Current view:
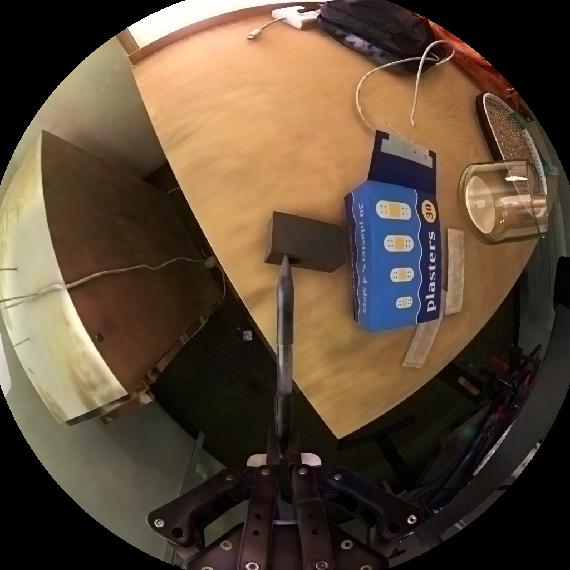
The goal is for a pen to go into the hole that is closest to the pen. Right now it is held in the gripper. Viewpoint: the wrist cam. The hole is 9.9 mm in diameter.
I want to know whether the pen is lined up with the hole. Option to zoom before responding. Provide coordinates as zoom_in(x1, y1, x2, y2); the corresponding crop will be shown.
zoom_in(240, 210, 340, 310)
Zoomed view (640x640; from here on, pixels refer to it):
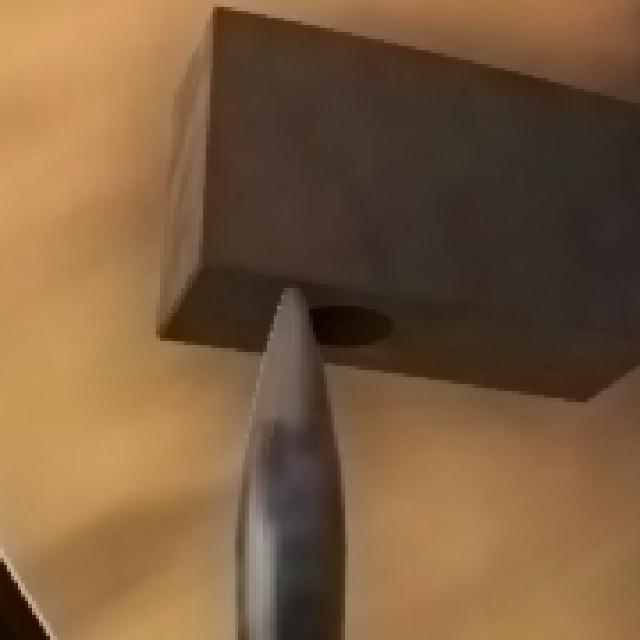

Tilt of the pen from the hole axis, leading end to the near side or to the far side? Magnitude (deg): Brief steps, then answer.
If it were straight, the pen would be seen about 64° from end-on
It's seen about 80° from end-on
Its rear end leans 80 - 64 = 16° to the far side, so its leading end points to the near side
Answer: Near side, 16°

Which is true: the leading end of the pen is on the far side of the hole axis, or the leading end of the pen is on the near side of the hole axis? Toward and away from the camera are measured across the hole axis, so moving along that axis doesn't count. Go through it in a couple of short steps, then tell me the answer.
Leading end at (293, 288), hole at (342, 327)
Gap along the axis ≈ 0.5 mm
Pushed straight in, it lands at (293, 283)
Its miss has a component of 42.8 px to the near side
Scale that way ≈ 4.54 px/mm
Offset = 42.8 / 4.54 = 9.4 mm
Answer: Near side

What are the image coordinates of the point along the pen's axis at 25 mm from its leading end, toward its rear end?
(290, 568)

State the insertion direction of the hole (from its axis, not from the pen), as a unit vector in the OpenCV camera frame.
[0.02, -0.95, 0.30]

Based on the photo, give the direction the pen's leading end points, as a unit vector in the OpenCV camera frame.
[0.01, -1.00, 0.04]

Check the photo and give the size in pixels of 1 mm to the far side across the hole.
4.2

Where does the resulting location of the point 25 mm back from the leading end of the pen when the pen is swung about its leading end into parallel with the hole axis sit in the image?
(286, 559)

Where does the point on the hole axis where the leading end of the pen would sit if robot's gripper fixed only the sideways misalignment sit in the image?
(342, 332)

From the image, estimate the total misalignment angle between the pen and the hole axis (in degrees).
16°
